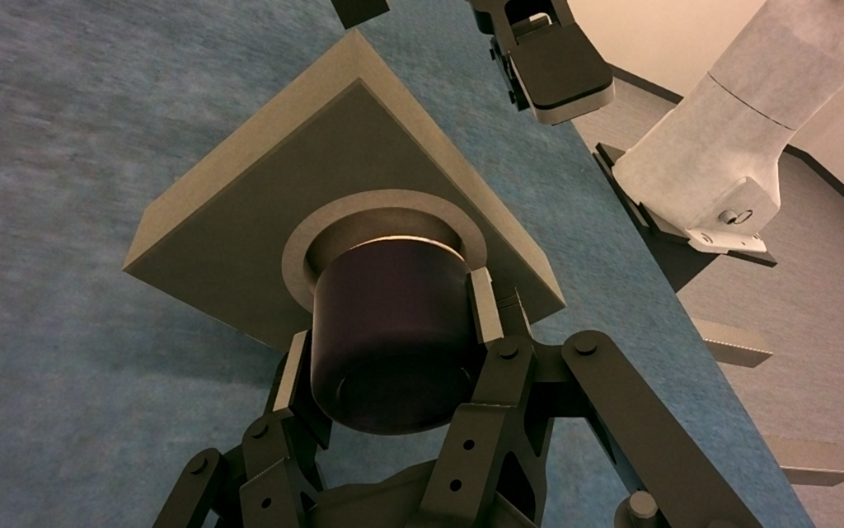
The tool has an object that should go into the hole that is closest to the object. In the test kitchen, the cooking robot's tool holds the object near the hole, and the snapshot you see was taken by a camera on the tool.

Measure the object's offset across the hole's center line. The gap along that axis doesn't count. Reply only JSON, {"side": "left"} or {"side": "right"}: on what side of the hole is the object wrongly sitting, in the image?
{"side": "right"}
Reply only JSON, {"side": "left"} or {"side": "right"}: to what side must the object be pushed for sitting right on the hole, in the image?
{"side": "left"}
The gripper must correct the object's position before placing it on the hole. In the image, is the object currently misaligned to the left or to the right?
To the right
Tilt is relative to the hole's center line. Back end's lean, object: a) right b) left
b
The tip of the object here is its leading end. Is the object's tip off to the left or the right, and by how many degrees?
The right, 2°
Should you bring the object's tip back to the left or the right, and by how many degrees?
The left, 2°
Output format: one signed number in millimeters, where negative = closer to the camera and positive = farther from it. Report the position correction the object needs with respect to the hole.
-4
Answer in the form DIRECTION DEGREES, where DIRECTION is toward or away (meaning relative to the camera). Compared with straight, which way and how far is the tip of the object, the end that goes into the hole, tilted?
away 4
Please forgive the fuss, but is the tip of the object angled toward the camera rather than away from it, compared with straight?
No
